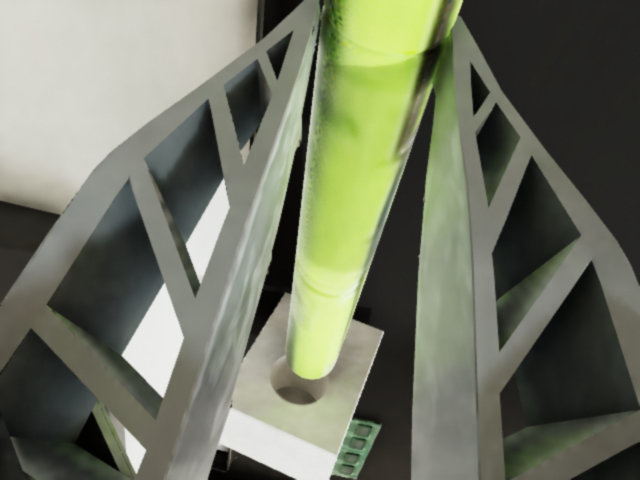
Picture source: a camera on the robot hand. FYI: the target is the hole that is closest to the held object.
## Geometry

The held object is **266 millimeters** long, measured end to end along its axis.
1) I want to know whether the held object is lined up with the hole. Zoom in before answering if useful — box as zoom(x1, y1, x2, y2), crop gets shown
zoom(190, 190, 480, 480)
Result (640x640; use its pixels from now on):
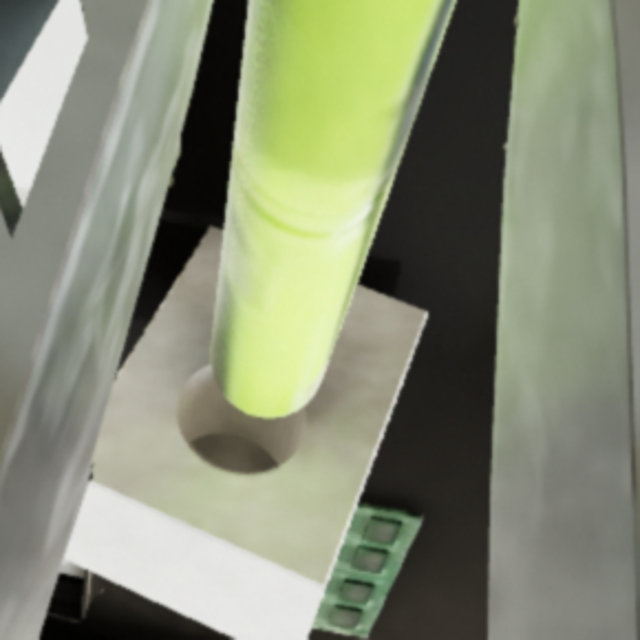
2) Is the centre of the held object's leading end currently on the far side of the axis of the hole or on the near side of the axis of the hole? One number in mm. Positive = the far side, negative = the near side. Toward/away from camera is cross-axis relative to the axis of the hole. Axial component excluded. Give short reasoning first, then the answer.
Leading end at (267, 365), hole at (241, 414)
Gap along the axis ≈ 6.0 mm
Pushed straight in, it lands at (263, 386)
Its miss has a component of 32.8 px to the far side
Scale that way ≈ 5.09 px/mm
Offset = 32.8 / 5.09 = 6.4 mm
Final answer: 6.4
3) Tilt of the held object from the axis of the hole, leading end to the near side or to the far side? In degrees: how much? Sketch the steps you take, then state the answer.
If it were straight, the held object would be seen about 36° from end-on
It's seen about 21° from end-on
Its tail end leans 36 - 21 = 15° to the near side, so its leading end points to the far side
Final answer: 15 deg to the far side
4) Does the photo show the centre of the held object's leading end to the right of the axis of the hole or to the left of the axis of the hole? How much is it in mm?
2.5 mm right
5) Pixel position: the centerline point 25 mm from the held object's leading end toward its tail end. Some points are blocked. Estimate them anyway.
(282, 303)
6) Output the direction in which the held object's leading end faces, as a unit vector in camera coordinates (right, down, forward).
[-0.10, 0.55, 0.83]
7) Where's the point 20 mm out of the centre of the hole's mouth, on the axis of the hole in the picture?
(257, 340)
